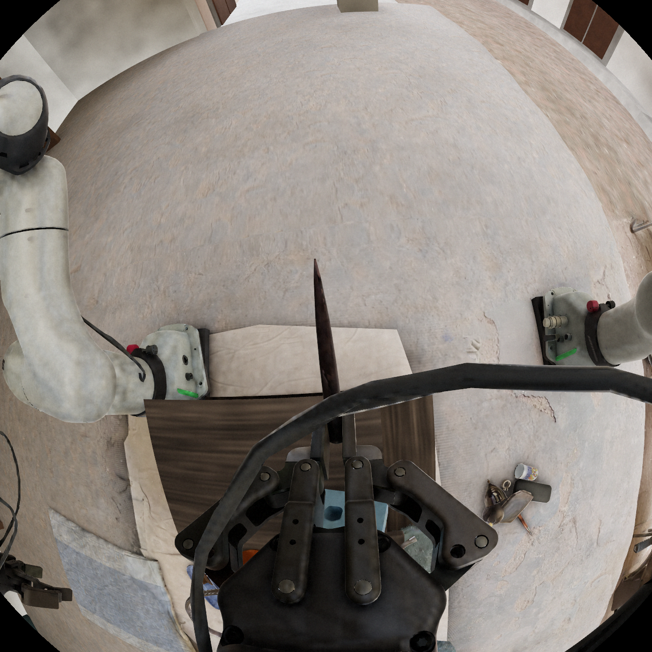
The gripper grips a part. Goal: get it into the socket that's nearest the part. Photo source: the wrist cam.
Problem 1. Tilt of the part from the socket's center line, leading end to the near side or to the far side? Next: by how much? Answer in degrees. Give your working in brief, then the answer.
If it were straight, the part would be seen about 52° from end-on
It's seen about 42° from end-on
Its rear end leans 52 - 42 = 10° to the near side, so its leading end points to the far side
So: 10° to the far side

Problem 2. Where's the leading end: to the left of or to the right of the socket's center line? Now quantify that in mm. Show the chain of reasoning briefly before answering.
Leading end at (337, 437), socket at (333, 513)
Gap along the axis ≈ 78.2 mm
Pushed straight in, it lands at (346, 513)
Its miss has a component of 13.4 px right
Scale that way ≈ 1.32 px/mm
Offset = 13.4 / 1.32 = 10.2 mm
So: 10.2 mm right
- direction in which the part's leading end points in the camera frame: [0.11, 0.89, 0.44]
